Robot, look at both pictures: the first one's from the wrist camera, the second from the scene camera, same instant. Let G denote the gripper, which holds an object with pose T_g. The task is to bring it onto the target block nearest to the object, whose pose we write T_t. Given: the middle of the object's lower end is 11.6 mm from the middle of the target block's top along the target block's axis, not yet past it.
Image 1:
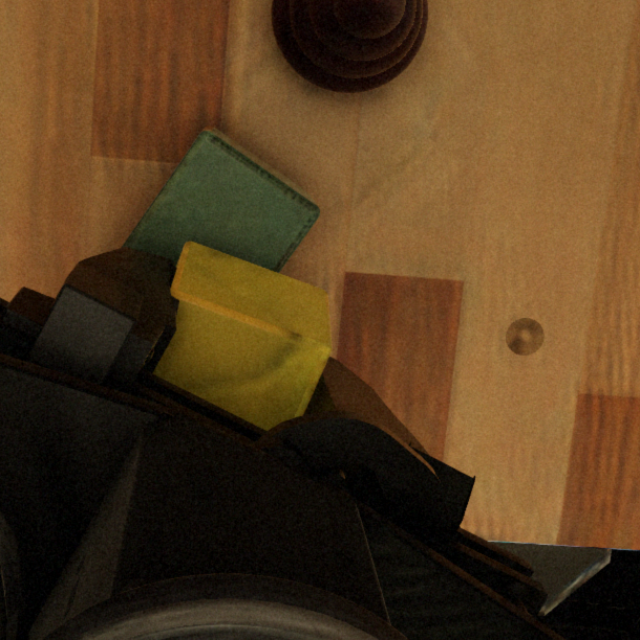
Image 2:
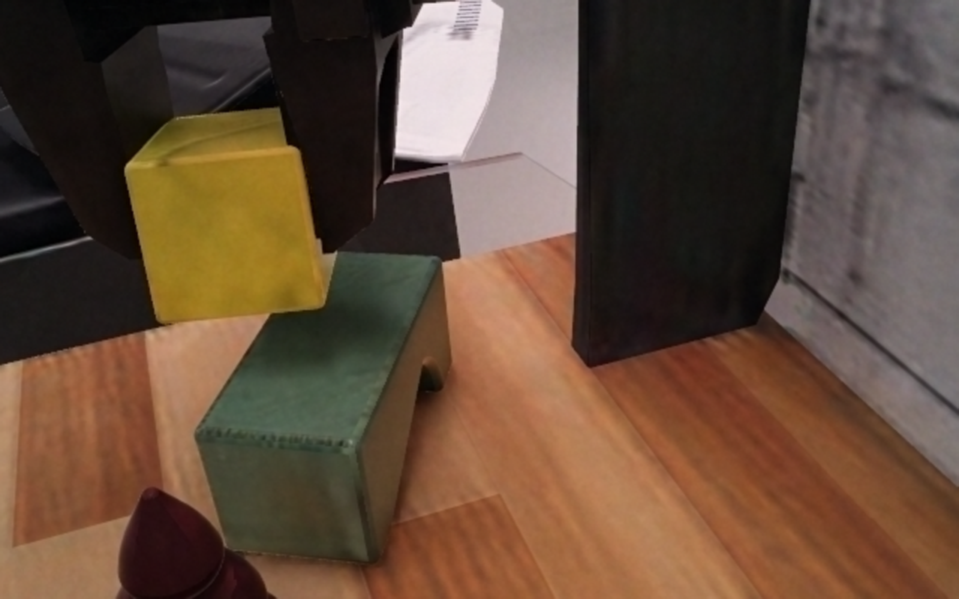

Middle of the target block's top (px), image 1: (177, 293)
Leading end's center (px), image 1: (231, 330)
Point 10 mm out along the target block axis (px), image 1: (174, 304)
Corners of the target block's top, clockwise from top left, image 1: (203, 127), (324, 211), (153, 450), (34, 373)
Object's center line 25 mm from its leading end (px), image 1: (225, 387)
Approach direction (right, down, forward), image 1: [-0.03, -0.16, 0.99]
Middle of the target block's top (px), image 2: (330, 332)
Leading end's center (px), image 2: (255, 283)
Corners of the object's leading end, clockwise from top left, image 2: (193, 261), (340, 246), (325, 309), (156, 326)
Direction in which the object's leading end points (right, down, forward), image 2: [0.09, 0.90, 0.42]
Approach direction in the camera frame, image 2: [0.07, 0.84, 0.54]
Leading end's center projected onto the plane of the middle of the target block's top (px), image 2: (266, 336)
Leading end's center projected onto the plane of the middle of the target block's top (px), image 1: (232, 316)
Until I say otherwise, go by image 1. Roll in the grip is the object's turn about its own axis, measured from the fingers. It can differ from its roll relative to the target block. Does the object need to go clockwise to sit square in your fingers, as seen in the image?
Yes
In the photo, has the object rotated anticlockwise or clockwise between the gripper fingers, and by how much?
It has rotated 8° anticlockwise between the fingers.
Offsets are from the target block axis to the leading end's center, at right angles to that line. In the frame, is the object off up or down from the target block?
down
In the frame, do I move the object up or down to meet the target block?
up
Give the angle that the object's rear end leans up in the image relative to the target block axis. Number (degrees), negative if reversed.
-8
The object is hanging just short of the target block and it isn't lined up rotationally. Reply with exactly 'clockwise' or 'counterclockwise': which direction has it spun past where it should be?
counterclockwise
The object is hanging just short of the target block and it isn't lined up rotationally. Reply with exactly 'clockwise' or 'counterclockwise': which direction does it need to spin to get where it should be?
clockwise
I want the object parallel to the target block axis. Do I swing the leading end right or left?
Left
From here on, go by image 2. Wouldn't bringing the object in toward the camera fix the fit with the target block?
Yes
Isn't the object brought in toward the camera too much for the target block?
No
